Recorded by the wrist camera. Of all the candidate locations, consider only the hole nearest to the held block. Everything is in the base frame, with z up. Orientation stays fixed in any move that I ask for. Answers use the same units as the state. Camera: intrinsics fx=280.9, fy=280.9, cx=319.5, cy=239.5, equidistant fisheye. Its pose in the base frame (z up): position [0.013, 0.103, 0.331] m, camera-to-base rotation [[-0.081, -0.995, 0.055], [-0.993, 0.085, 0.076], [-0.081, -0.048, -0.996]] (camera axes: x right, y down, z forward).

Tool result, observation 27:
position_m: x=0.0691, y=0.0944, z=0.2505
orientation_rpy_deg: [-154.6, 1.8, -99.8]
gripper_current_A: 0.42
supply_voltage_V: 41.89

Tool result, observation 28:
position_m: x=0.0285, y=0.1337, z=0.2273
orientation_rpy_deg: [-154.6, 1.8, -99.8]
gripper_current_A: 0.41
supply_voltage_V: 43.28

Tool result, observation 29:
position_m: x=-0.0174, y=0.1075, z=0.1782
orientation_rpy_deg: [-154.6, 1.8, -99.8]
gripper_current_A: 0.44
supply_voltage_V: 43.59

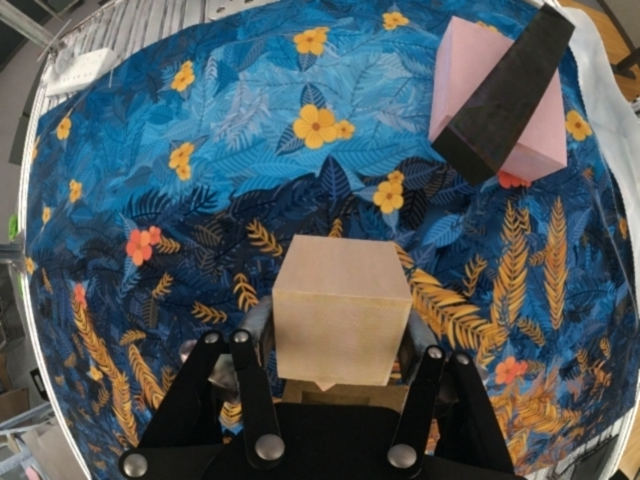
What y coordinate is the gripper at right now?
0.1075 m

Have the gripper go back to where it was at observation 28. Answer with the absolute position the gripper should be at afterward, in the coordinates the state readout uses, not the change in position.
x=0.0285, y=0.1337, z=0.2273

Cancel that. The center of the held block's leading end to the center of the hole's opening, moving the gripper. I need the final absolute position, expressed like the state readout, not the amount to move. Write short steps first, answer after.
Now at x=-0.0174, y=0.1075, z=0.1782
Move by x=-0.0815, y=0.0075, z=-0.0365
x: -0.0174 - 0.0815 = -0.0989
y: 0.1075 + 0.0075 = 0.1150
z: 0.1782 - 0.0365 = 0.1417
So: x=-0.0989, y=0.1150, z=0.1417
